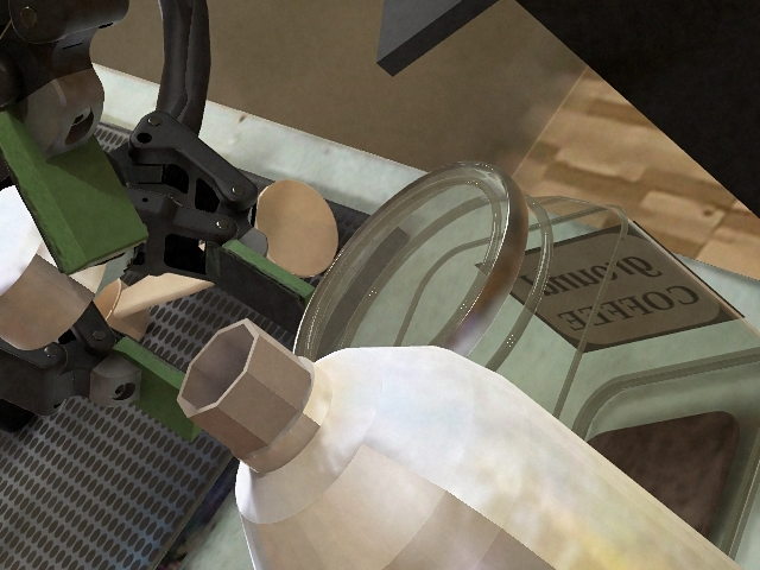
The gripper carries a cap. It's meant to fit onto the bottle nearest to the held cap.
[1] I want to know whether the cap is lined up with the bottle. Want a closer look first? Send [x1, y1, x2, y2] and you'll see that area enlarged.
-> [0, 100, 460, 560]
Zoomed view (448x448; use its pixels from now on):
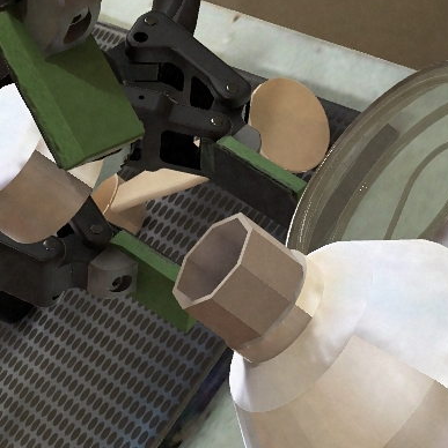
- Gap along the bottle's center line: 0.043 m
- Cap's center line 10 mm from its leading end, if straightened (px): (21, 157)
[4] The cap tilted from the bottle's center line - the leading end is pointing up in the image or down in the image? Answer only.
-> Up
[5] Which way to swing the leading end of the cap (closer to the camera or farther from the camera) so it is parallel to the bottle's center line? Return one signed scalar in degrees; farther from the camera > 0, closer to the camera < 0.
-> -9
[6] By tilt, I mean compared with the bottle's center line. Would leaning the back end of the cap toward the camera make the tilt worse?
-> Yes
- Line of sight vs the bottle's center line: 65°
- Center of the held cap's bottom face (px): (54, 181)
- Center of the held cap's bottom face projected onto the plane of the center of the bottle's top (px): (188, 280)
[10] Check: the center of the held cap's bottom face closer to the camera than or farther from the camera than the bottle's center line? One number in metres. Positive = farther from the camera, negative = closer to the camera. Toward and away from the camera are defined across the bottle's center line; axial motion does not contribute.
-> 0.003
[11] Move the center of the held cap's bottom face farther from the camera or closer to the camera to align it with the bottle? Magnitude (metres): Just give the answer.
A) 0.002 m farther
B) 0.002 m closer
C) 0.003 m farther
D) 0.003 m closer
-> D
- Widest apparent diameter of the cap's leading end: 142 px
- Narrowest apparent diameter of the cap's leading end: 72 px
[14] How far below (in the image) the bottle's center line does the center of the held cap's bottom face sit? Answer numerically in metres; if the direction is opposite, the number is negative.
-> 0.007
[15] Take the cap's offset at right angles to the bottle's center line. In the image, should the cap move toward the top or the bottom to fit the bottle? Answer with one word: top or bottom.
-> top
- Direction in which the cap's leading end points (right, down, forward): [0.64, 0.49, 0.59]
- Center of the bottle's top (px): (211, 260)
